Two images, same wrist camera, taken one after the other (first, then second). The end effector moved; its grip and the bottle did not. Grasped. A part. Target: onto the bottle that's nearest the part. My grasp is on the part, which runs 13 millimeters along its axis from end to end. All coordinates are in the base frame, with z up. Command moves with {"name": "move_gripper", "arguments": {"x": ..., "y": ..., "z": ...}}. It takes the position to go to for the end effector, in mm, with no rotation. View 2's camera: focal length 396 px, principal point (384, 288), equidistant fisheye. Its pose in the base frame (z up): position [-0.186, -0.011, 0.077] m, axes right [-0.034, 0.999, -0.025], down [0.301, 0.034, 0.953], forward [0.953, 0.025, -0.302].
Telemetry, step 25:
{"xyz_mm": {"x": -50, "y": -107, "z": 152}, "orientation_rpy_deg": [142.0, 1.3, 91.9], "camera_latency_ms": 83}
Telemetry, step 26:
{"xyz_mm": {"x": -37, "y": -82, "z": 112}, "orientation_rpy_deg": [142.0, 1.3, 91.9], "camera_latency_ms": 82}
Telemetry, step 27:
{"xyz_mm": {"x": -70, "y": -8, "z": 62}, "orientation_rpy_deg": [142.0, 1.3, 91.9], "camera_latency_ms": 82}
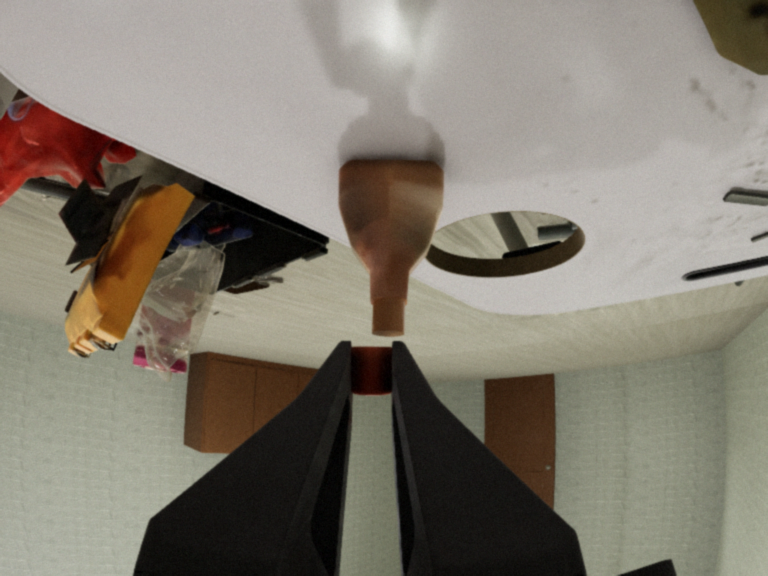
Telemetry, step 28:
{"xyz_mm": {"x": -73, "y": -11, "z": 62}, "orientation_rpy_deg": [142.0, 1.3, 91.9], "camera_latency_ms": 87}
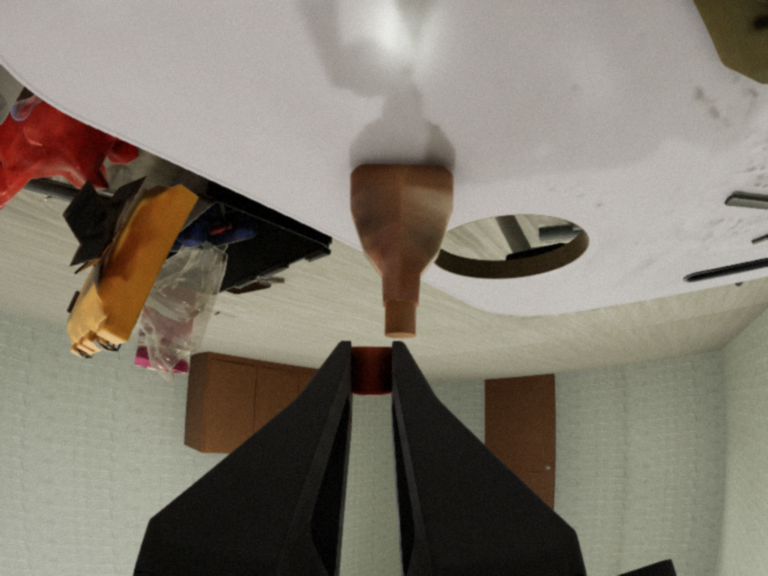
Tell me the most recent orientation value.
[142.0, 1.3, 91.9]
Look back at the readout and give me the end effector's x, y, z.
{"x": -73, "y": -11, "z": 62}
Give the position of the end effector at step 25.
{"x": -50, "y": -107, "z": 152}
